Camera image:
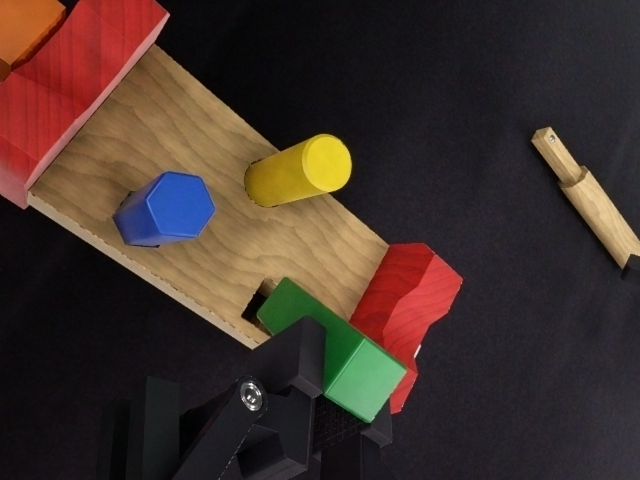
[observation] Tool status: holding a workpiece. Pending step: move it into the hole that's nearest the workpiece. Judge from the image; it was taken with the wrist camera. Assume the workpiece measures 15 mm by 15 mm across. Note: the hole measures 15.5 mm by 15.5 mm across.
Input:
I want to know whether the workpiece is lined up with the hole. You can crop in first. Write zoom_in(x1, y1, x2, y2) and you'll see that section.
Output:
zoom_in(200, 230, 410, 440)
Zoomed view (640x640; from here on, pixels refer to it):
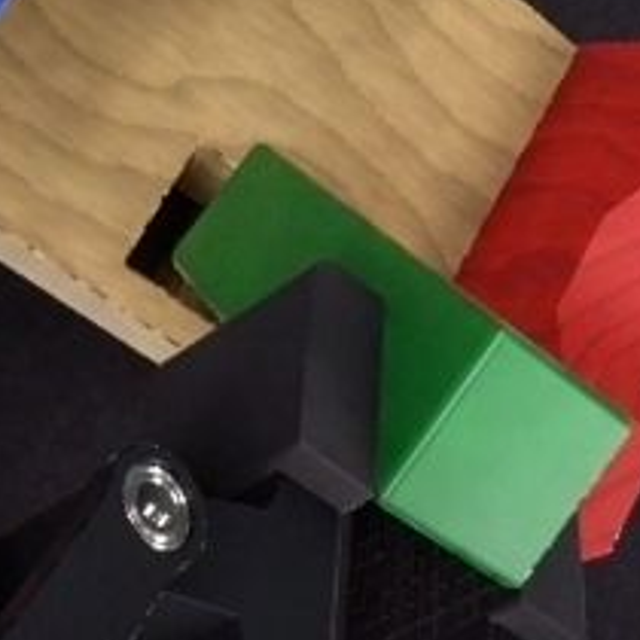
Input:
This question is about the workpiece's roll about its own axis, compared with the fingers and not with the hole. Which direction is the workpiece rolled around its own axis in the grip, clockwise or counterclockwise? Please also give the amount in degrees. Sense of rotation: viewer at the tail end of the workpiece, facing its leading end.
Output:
counterclockwise, 2°
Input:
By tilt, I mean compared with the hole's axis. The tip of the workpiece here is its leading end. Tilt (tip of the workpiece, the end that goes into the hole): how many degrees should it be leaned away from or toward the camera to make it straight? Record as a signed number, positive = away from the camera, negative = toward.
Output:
-4°
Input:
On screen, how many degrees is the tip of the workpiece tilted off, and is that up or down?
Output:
14°, up
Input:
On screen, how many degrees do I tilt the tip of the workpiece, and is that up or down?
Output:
14°, down
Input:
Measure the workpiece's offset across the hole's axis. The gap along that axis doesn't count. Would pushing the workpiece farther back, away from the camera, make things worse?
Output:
No
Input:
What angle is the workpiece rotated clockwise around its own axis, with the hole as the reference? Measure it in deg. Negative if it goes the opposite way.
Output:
0
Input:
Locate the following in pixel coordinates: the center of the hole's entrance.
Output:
(217, 239)
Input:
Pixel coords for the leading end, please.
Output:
(266, 235)
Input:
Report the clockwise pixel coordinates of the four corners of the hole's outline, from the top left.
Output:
(200, 141), (304, 217), (233, 337), (124, 263)
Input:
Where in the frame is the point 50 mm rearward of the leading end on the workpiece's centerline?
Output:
(488, 440)
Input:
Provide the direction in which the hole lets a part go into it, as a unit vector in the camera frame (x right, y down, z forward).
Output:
[-0.49, 0.04, 0.87]
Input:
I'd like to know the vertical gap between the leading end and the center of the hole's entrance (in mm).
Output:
15.9 mm
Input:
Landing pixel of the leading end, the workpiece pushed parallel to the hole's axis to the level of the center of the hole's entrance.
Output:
(202, 225)
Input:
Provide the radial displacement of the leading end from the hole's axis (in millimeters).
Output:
2.4 mm
